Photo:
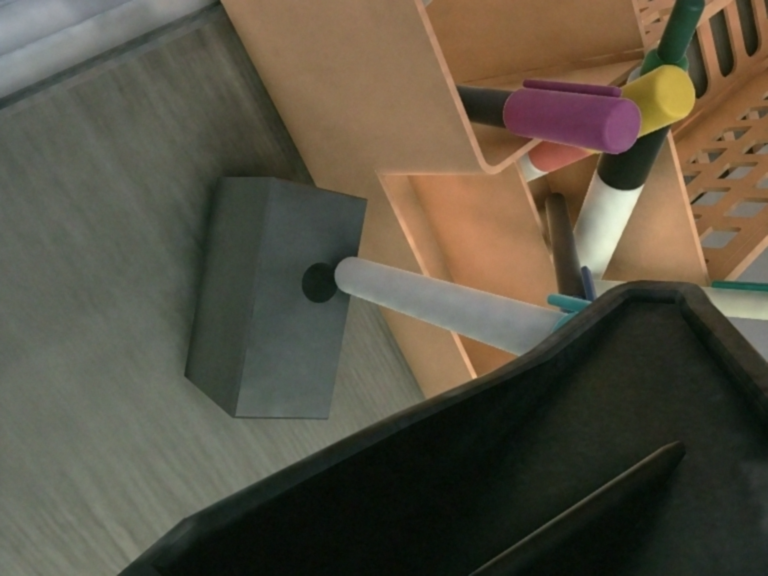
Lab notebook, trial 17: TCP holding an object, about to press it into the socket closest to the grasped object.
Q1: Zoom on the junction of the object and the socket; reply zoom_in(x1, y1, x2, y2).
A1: zoom_in(260, 190, 430, 360)
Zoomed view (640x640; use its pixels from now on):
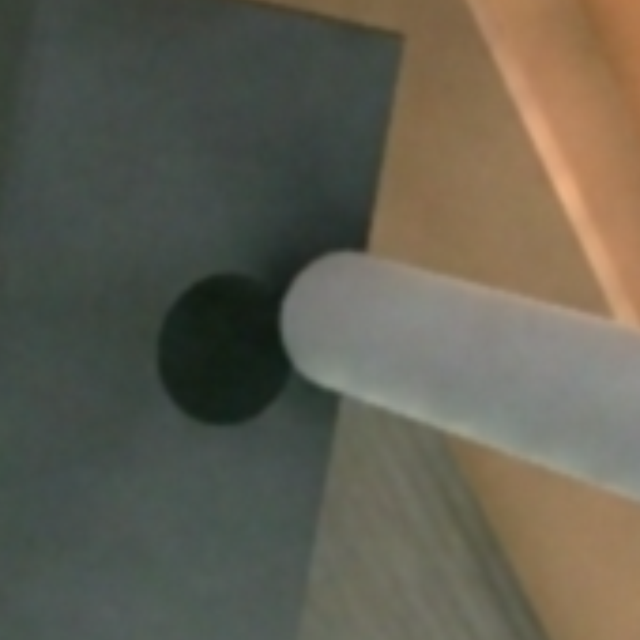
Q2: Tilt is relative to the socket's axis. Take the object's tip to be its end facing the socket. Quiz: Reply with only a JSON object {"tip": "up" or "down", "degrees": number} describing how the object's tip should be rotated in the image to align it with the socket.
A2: {"tip": "down", "degrees": 2}
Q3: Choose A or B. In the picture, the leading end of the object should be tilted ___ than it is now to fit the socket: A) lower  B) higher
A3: A
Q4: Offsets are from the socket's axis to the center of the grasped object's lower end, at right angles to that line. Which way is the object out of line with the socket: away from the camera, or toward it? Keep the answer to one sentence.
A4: It is out of line away from the camera.
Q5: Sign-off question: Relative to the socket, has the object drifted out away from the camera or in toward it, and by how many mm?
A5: Out away from the camera, 6.7 mm
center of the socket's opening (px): (227, 349)
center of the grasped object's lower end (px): (334, 316)
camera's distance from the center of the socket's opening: 18.2 cm
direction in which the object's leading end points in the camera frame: [-0.52, -0.17, 0.84]
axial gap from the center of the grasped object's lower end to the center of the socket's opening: 0.23 cm
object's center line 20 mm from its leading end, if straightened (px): (482, 353)
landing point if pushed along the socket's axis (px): (319, 313)
